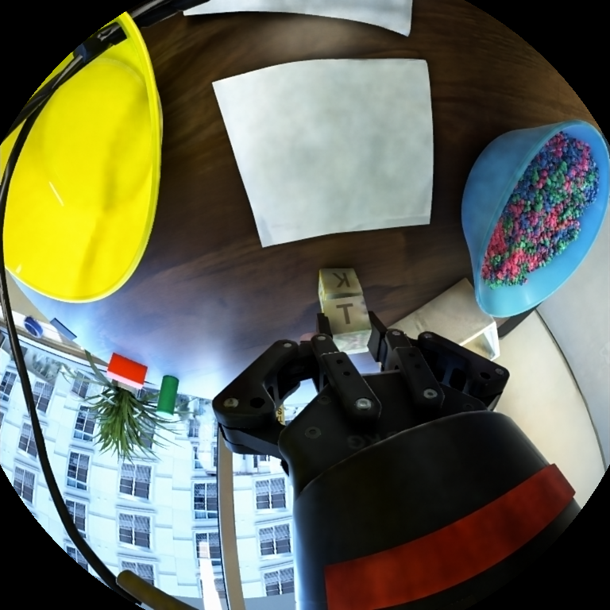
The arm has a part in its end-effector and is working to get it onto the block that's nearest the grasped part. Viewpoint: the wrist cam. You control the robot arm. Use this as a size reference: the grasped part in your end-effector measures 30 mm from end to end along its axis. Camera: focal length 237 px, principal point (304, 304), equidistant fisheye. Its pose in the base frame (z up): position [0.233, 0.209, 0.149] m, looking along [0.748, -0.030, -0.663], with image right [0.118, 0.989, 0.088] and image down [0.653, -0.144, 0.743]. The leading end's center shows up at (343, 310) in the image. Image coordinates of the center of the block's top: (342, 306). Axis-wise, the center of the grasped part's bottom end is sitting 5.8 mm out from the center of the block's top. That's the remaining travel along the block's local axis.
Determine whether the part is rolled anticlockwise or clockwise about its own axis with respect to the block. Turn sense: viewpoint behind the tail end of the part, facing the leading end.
anticlockwise

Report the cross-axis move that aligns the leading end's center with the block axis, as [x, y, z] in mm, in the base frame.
[1.5, 0.5, 0.0]

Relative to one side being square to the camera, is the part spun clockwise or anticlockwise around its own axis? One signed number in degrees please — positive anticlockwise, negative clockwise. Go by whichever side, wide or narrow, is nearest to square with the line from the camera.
-6

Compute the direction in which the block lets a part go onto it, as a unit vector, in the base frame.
[0.00, 0.00, -1.00]

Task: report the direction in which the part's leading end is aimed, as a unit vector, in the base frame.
[0.00, 0.05, -1.00]

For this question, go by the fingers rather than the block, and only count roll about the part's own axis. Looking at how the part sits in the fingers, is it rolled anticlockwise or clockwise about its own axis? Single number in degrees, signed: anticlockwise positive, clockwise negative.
8

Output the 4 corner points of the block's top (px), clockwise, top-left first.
(325, 293), (363, 291), (357, 316), (322, 318)

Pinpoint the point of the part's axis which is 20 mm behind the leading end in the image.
(347, 331)

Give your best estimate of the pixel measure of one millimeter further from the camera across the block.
0.8

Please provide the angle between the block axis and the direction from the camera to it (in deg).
50

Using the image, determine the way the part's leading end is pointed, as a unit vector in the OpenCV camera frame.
[-0.04, -0.75, 0.66]

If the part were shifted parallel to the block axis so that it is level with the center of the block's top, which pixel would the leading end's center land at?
(341, 304)

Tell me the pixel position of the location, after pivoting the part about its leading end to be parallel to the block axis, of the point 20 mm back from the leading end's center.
(348, 331)
